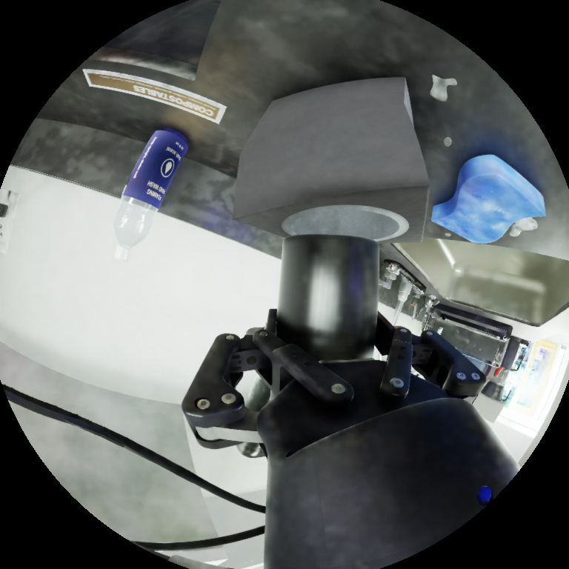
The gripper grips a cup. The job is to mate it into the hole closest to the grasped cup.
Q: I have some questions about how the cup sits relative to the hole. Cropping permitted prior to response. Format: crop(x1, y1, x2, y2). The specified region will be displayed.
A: crop(160, 140, 420, 400)
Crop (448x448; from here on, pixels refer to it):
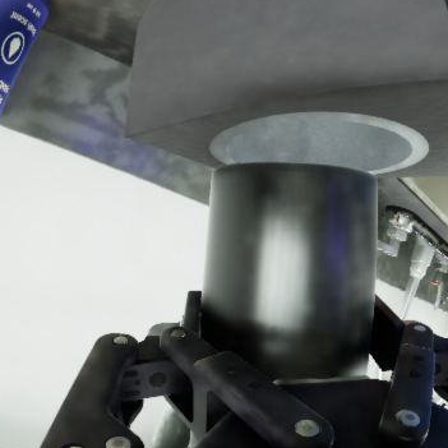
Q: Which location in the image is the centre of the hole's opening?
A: [319, 154]
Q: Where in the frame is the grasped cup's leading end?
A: [294, 170]
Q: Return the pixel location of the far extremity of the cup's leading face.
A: [297, 176]
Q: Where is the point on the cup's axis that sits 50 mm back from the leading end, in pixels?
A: [288, 287]
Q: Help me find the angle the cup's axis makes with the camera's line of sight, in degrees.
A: 85°
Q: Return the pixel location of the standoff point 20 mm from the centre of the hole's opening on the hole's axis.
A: [320, 203]
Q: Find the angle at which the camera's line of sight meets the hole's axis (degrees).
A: 74°
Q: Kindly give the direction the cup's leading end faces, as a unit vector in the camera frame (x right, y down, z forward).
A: [0.03, -0.99, -0.14]
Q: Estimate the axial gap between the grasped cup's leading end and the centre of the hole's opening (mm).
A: 5.2 mm
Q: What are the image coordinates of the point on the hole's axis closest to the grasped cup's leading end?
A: [319, 166]
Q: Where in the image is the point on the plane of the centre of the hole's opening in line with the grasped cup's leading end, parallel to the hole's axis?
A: [294, 158]
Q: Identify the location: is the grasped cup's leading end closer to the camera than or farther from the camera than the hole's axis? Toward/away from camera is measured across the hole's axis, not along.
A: farther
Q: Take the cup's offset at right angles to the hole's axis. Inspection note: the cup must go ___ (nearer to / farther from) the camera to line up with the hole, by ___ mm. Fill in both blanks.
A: Nearer to, 7.0 mm
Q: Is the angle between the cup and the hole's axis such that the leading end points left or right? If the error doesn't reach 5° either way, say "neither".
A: neither
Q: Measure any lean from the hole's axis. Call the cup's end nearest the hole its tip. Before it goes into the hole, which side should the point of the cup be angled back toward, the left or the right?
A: It should be angled back toward the left.
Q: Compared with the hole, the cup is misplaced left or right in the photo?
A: Left
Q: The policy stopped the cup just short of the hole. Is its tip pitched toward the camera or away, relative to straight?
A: Its tip is pitched toward the camera.
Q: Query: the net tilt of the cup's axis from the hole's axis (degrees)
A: 9°
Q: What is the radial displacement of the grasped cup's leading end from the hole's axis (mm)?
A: 12.4 mm
